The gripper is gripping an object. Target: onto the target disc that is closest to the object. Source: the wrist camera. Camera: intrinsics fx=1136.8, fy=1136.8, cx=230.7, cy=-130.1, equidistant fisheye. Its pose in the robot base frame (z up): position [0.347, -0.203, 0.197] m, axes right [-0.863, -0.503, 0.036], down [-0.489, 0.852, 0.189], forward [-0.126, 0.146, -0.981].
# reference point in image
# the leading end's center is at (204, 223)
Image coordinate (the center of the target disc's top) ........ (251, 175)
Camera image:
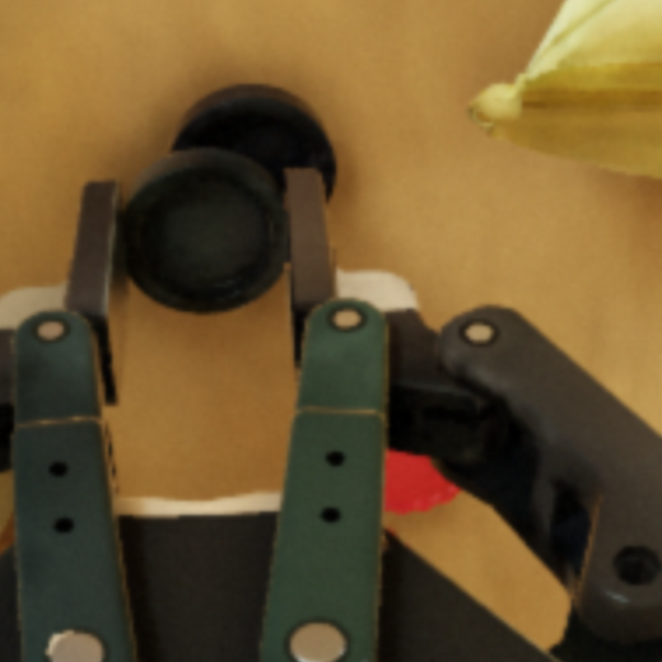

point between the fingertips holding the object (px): (204, 219)
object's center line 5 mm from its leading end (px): (205, 236)
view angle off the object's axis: 29°
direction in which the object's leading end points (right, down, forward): [-0.05, -0.19, 0.98]
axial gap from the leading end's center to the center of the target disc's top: 3.1 mm
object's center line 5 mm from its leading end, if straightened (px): (204, 236)
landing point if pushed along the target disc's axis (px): (204, 215)
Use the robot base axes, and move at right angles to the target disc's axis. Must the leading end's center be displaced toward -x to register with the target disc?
yes
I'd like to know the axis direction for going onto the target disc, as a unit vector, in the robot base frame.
[0.00, 0.00, -1.00]
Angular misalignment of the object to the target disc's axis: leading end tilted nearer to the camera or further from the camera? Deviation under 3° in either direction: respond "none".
none
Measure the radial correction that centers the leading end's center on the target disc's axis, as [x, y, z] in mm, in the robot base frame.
[-3.5, -11.5, 0.0]
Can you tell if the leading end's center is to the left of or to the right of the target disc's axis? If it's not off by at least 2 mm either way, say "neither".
left
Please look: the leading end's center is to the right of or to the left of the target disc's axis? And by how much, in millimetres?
left, 9.3 mm
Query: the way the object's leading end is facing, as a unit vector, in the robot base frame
[0.01, 0.01, -1.00]
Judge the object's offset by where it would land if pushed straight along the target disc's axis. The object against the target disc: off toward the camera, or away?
away
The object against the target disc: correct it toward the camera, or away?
toward the camera
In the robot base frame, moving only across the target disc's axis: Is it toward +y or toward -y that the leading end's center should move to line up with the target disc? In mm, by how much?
-y, 11.5 mm
